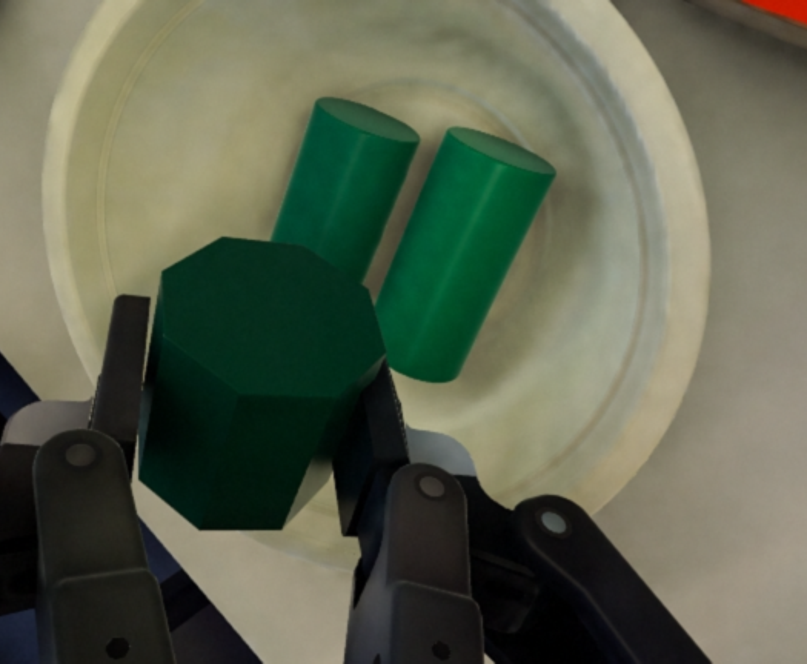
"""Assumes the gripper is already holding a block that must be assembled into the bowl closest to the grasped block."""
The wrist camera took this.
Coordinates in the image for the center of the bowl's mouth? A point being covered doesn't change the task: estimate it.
[322, 276]
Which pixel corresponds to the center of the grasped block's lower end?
[310, 339]
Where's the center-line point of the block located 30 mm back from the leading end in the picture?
[213, 417]
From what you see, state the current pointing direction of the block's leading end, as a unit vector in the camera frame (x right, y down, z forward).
[0.55, -0.46, 0.70]
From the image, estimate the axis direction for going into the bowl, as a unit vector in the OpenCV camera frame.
[0.38, -0.32, 0.87]
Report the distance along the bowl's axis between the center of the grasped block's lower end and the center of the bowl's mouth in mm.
17 mm
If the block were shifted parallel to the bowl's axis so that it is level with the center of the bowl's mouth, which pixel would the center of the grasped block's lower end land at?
[341, 314]
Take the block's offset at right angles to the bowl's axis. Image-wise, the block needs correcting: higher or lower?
Higher
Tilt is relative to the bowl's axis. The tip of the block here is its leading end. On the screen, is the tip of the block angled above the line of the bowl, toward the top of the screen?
Yes
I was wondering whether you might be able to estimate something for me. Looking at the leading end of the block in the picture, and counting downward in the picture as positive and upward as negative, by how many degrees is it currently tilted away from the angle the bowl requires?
-11°
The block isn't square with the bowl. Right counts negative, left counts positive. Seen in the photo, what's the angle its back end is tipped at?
12°
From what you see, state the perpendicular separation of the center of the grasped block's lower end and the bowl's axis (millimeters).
9 mm
